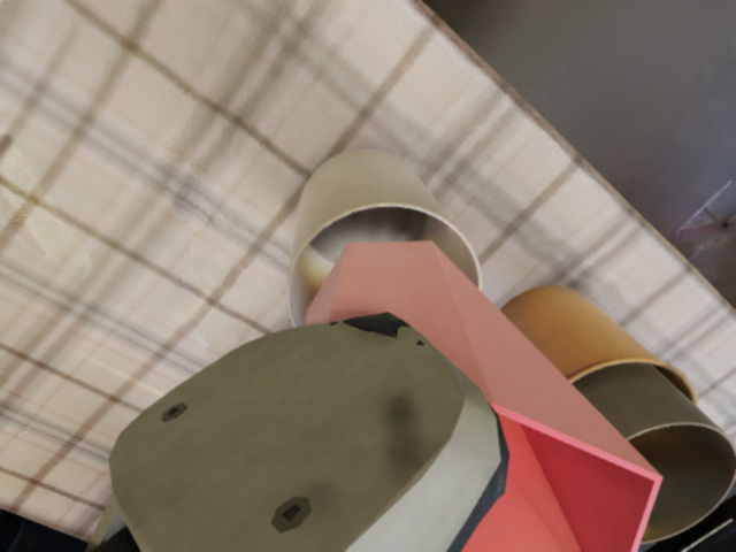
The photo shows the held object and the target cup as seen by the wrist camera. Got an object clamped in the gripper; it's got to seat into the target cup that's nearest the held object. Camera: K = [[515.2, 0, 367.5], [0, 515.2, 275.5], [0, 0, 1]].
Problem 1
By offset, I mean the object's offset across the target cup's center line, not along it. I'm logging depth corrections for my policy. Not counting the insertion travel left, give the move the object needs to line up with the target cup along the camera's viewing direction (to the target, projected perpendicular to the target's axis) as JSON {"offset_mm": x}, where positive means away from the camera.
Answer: {"offset_mm": 3.9}
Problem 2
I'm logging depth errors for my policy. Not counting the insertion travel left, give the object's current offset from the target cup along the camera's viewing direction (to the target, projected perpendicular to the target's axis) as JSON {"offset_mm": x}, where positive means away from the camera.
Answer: {"offset_mm": -3.9}
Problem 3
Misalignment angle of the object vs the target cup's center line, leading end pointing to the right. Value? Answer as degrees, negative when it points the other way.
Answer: -1
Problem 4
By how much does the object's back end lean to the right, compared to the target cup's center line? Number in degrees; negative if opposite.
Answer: 1
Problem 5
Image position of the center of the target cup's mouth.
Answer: x=385, y=296
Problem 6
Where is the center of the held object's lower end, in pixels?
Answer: x=387, y=306
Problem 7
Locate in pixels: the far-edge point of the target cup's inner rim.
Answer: x=404, y=370
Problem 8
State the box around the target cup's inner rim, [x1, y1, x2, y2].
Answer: [288, 207, 478, 373]
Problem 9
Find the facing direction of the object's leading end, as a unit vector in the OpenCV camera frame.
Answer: [-0.12, -0.43, 0.90]
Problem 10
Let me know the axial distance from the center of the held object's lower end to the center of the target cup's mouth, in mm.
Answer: 13.5 mm
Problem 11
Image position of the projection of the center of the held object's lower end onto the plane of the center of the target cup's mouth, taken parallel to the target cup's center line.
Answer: x=382, y=288
